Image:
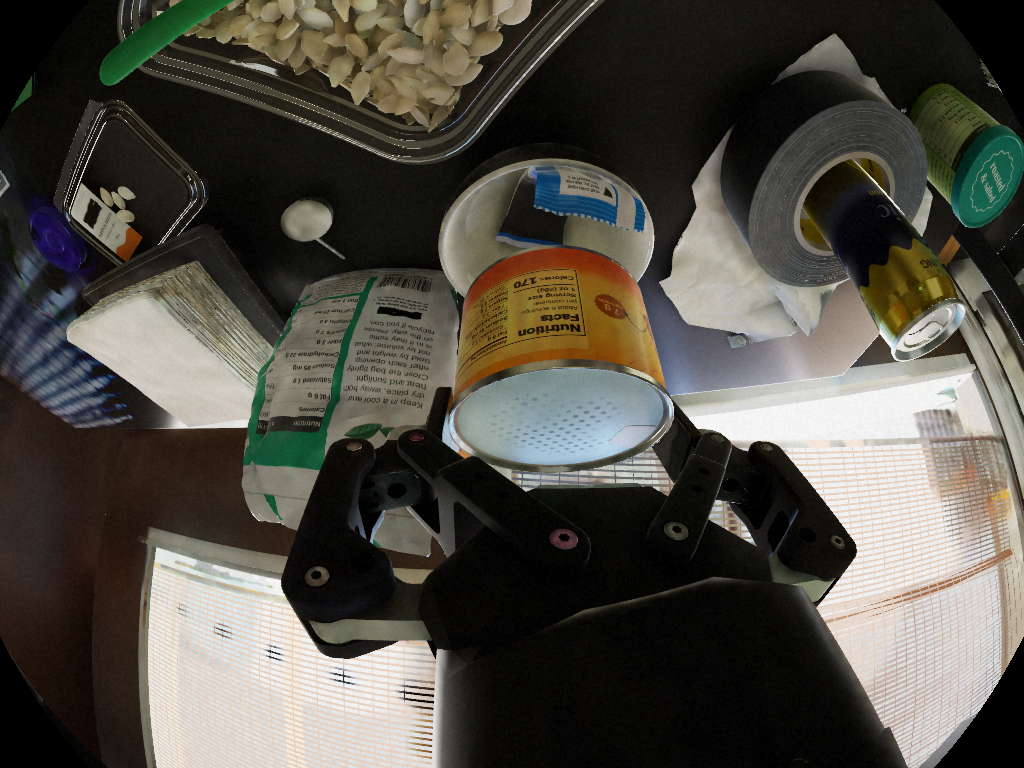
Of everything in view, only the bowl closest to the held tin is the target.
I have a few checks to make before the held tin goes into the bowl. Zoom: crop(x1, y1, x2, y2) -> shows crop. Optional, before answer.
crop(370, 50, 810, 490)
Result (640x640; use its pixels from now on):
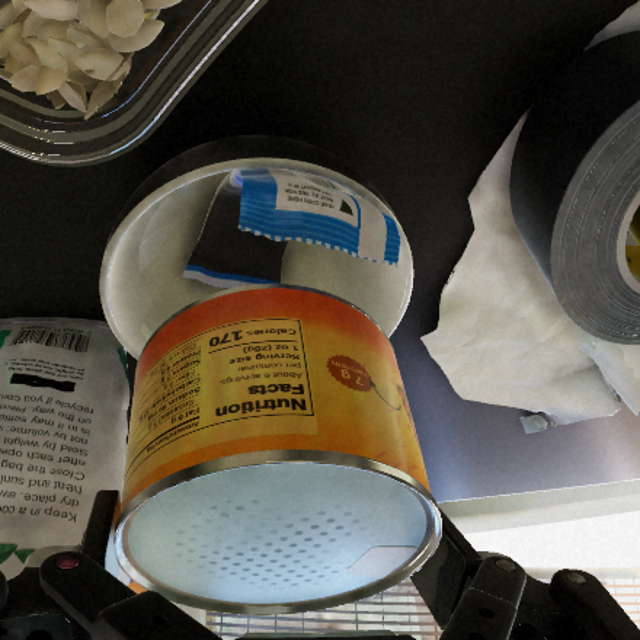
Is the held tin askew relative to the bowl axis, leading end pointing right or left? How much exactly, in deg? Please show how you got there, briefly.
Leading end at [267, 389]
50 mm back along its center line: [276, 526]
If it were straight, that would be at [280, 531]
The difference has a component of 2.9 px left
At about 3.68 px/mm, that's 2.9 / 3.68 = 0.8 mm
Its tail end leans asin(0.8 / 50) = 1° that way, so its leading end points right
=> 1° right
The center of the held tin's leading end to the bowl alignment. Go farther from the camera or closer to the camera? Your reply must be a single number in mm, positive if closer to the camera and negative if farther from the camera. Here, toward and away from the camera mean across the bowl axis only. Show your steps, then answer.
Leading end at [267, 389], bowl at [259, 299]
Gap along the axis ≈ 42.6 mm
Pushed straight in, it lands at [257, 300]
Its miss has a component of 0.1 px farther from the camera
Scale that way ≈ 2.0 px/mm
Offset = 0.1 / 2.0 = 0.0 mm
=> 0.0
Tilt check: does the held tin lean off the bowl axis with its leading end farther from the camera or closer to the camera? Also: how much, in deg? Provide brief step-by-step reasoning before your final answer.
If it were straight, the held tin would be seen about 51° from end-on
It's seen about 47° from end-on
Its tail end leans 51 - 47 = 4° closer to the camera, so its leading end points farther from the camera
=> 4° farther
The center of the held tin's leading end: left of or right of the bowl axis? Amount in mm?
0.6 mm left
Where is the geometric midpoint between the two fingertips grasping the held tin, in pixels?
[263, 505]
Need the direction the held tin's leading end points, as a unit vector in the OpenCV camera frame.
[0.01, -0.84, 0.55]
